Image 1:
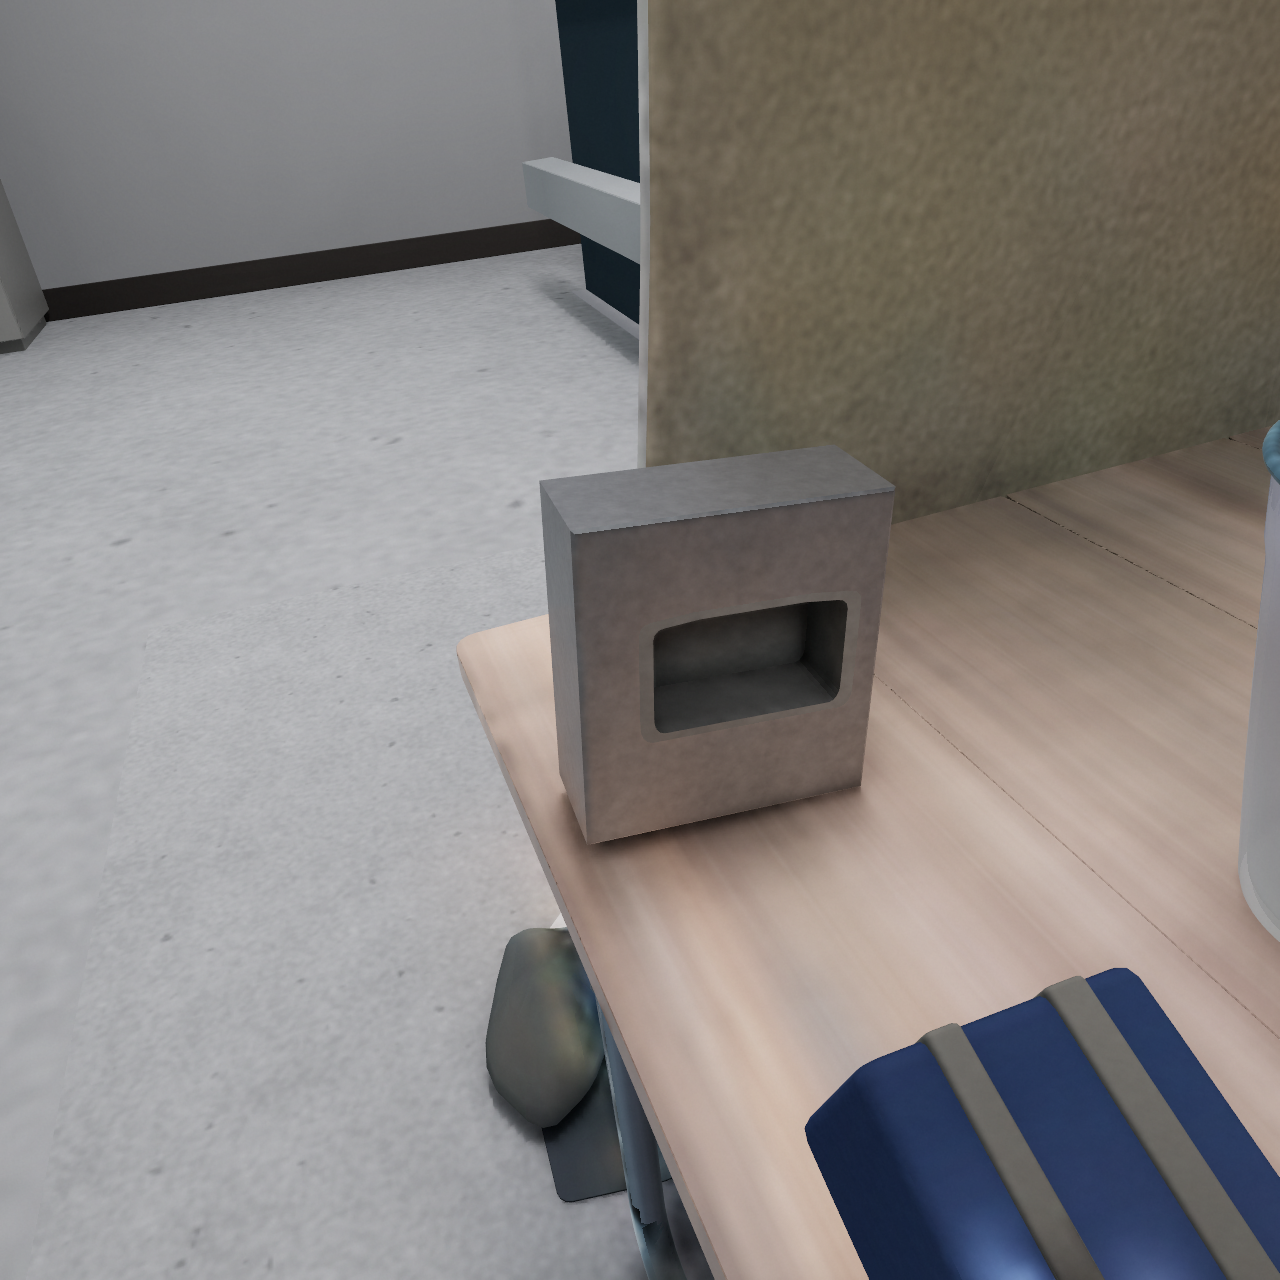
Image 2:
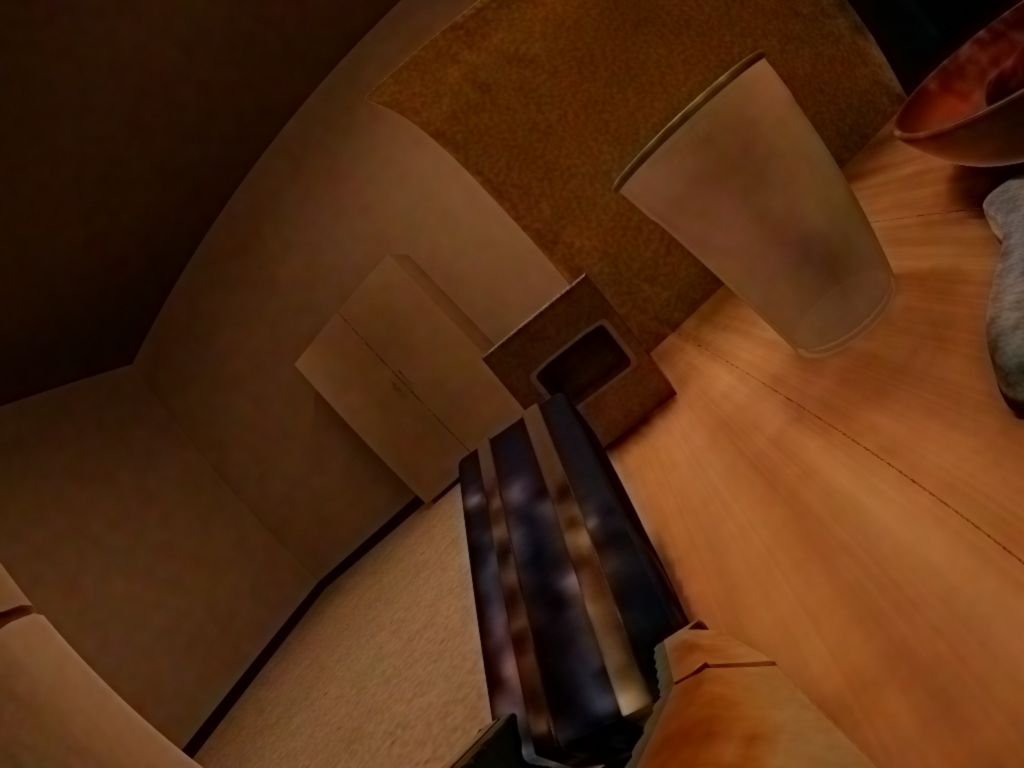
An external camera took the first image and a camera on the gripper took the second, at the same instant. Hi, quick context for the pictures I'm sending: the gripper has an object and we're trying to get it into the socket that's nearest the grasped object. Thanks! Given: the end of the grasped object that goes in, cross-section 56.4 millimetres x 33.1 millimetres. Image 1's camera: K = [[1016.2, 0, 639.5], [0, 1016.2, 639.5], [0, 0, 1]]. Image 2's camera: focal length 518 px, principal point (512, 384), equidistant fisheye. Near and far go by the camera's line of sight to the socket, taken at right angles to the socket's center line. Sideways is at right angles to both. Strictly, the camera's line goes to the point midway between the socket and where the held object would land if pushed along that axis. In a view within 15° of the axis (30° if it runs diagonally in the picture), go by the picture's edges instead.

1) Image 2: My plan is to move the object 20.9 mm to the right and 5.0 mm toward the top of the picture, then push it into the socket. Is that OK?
Not yet. Tilt the object's rear end 18° to the left and 13° toward the top of the picture, pivoting on its leading end. Twist it 5° anticlockwise, as seen from its rear end. Then make that move, and push it straight in.
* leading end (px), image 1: (963, 1039)
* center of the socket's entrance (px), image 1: (751, 665)
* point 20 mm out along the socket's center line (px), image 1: (779, 701)
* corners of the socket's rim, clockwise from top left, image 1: (653, 627), (849, 595), (838, 700), (654, 735)
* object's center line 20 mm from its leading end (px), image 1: (1032, 1160)
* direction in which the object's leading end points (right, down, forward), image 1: [-0.36, -0.74, 0.57]
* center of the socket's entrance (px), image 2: (583, 369)
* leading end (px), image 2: (526, 447)
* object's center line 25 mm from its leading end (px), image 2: (537, 481)
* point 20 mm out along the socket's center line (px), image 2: (582, 375)
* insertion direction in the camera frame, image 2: [0.16, -0.25, 0.96]
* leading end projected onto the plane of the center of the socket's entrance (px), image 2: (552, 375)
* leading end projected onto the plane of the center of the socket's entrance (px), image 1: (689, 647)
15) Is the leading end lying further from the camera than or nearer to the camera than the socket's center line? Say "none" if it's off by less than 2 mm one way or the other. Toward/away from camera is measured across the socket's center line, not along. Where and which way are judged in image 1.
nearer
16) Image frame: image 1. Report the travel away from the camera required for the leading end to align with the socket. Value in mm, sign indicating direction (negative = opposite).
18.4
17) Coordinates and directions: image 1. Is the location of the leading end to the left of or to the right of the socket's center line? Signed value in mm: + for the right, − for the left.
-11.1
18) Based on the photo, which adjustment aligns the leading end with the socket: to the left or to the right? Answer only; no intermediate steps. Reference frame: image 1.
right
